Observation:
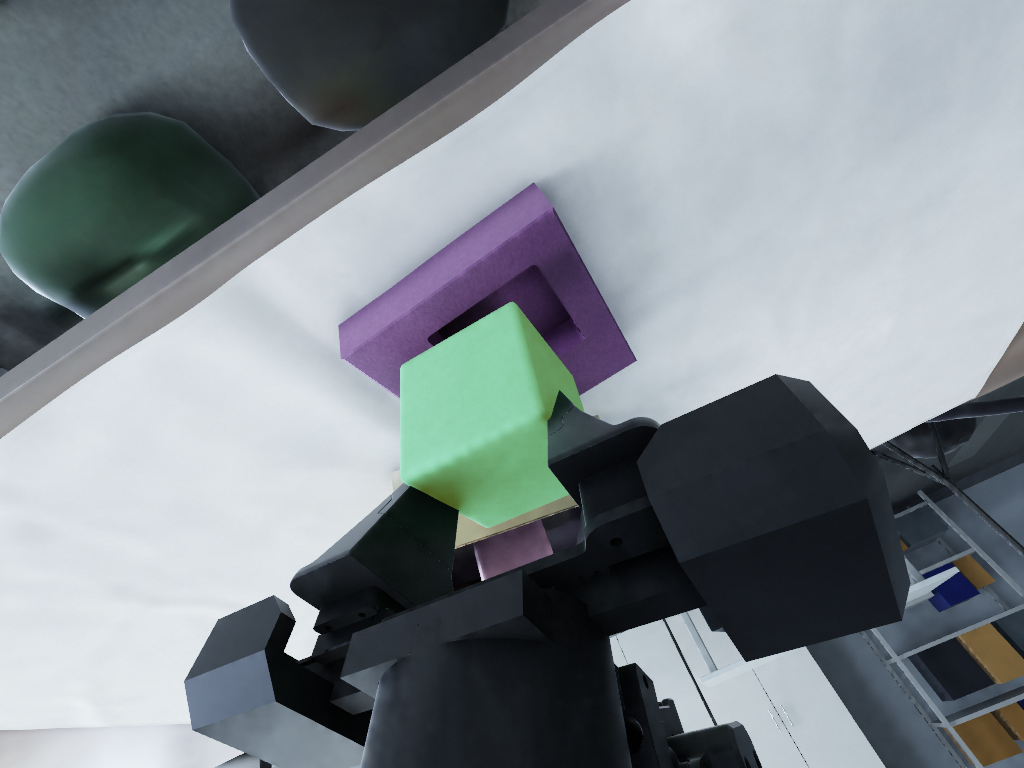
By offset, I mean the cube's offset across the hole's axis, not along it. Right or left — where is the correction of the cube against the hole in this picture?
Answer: Right

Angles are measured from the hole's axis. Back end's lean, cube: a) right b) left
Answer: b

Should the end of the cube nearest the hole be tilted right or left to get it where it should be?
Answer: left
